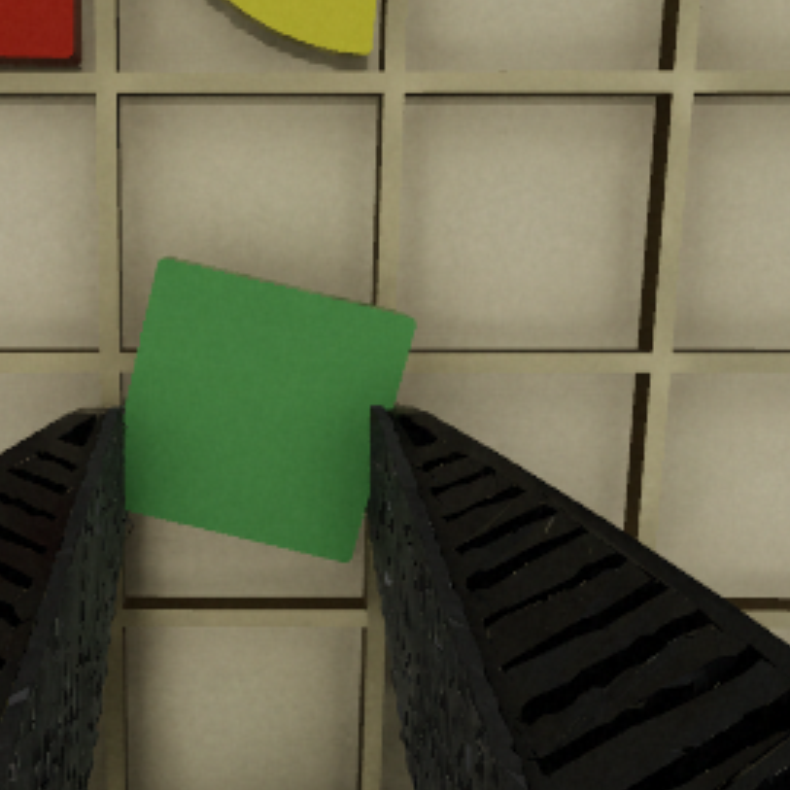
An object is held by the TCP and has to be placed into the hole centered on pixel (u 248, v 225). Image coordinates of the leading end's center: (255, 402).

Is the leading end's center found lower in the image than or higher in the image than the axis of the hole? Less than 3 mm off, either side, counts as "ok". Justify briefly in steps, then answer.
Leading end at (255, 402), hole at (248, 225)
Gap along the axis ≈ 2.3 mm
Pushed straight in, it lands at (254, 398)
Its miss has a component of 172.5 px down in the image
Scale that way ≈ 9.13 px/mm
Offset = 172.5 / 9.13 = 18.9 mm
Answer: Lower
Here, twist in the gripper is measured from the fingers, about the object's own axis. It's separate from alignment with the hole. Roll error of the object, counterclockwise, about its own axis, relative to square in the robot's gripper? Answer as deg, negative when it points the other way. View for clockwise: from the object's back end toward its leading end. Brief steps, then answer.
Across its leading end, its midline runs from (136, 374) to (375, 431)
Square in the fingers, that would run from (133, 403) to (379, 402)
So it's rolled about 14° clockwise
Answer: -14
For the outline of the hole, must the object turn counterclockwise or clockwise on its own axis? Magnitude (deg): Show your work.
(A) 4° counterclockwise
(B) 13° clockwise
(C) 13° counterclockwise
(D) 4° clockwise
Across its leading end, its midline runs from (136, 374) to (375, 431)
Matched to the hole, that would run from (133, 401) to (379, 404)
So it's rolled about 13° clockwise
Answer: C
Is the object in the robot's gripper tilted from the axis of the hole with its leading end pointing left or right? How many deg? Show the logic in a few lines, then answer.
Leading end at (255, 402)
10 mm back along its center line: (257, 428)
If it were straight, that would be at (260, 427)
The difference has a component of 2.9 px left
At about 10.55 px/mm, that's 2.9 / 10.55 = 0.3 mm
Its back end leans asin(0.3 / 10) = 2° that way, so its leading end points right
Answer: Right, 2°
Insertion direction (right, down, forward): [0.01, -0.13, 0.99]
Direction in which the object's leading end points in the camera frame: [0.03, -0.14, 0.99]
